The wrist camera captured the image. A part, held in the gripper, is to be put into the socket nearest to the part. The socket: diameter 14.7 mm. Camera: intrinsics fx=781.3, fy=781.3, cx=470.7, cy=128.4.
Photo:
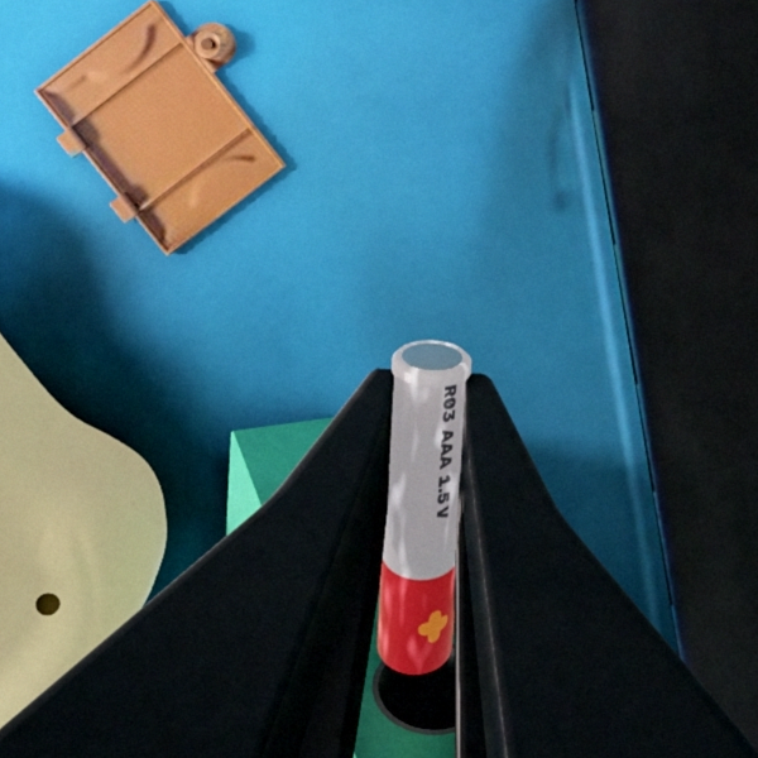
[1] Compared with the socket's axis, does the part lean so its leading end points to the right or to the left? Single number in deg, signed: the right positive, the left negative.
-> 0
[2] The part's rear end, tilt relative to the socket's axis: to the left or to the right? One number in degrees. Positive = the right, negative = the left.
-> 0
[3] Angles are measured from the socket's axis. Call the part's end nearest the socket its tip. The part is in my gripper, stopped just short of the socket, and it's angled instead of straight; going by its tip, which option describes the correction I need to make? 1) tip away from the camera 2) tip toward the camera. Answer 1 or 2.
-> 2
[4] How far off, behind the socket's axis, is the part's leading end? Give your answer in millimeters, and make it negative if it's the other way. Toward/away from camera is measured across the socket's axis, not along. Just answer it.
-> 2.9
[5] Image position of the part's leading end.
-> (414, 653)
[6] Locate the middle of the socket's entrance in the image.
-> (432, 684)
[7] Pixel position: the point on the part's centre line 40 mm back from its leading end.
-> (430, 383)
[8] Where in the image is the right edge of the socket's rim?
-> (487, 687)
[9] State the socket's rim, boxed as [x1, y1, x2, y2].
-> [378, 645, 486, 729]
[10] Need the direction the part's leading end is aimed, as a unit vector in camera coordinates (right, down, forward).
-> [-0.06, 0.99, 0.15]
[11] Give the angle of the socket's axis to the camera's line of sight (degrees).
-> 51°
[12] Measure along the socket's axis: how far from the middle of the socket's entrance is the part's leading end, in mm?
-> 2.1 mm
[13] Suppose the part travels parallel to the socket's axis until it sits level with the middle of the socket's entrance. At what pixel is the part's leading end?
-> (413, 667)
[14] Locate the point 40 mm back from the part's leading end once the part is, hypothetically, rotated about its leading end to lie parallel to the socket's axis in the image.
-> (432, 373)
